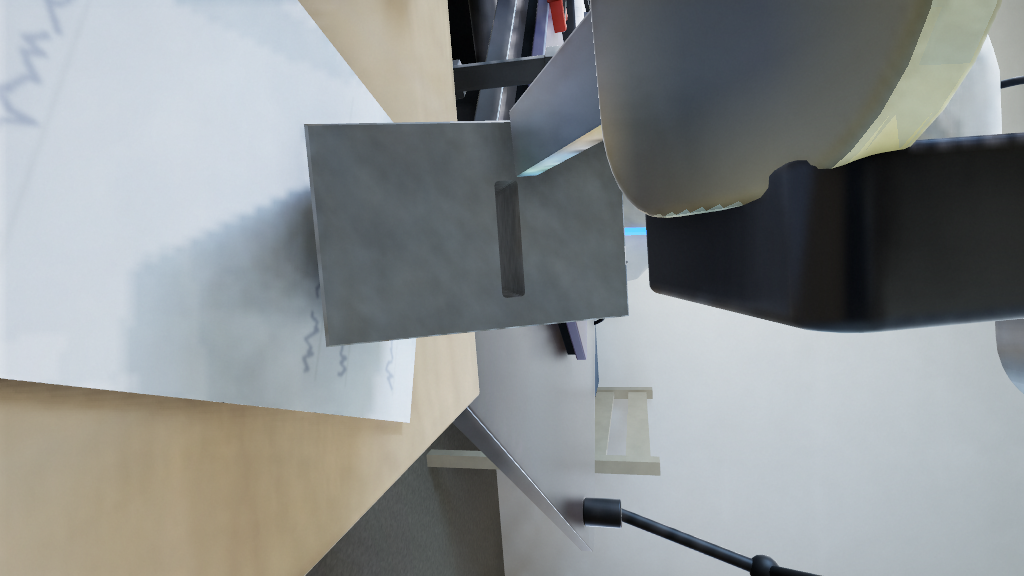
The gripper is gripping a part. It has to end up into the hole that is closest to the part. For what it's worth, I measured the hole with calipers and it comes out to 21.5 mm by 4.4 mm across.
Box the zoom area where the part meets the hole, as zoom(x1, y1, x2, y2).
zoom(280, 0, 770, 490)
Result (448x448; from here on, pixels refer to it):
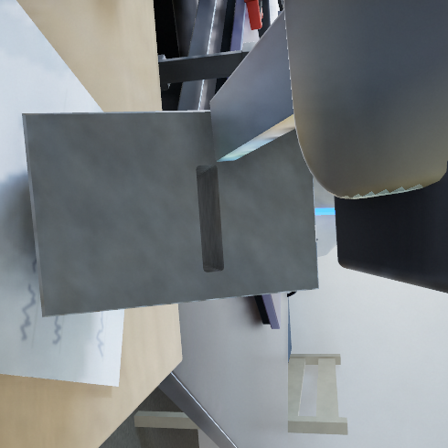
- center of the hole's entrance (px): (210, 218)
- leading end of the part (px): (222, 130)
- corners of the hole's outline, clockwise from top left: (195, 165), (217, 164), (224, 270), (203, 272)
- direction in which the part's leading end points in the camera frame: [-0.21, -0.07, 0.97]

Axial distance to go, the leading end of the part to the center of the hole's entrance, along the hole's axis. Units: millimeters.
Hard to tell from nearly end-on: roughly 19 to 30 mm. A side view would help.
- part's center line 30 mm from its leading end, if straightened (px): (311, 49)
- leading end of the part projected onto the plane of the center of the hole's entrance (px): (191, 159)
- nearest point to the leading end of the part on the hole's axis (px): (248, 213)

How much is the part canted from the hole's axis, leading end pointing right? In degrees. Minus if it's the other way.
-0.1

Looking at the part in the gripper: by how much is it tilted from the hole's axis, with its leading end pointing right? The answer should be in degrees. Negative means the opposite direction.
-0.1

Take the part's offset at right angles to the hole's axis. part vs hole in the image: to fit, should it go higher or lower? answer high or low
low

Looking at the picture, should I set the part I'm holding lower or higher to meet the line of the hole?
lower

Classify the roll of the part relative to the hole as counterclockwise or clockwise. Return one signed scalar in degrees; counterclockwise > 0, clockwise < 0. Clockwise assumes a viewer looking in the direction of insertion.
2.3

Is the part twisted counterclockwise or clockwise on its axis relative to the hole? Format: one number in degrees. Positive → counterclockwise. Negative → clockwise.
2.3
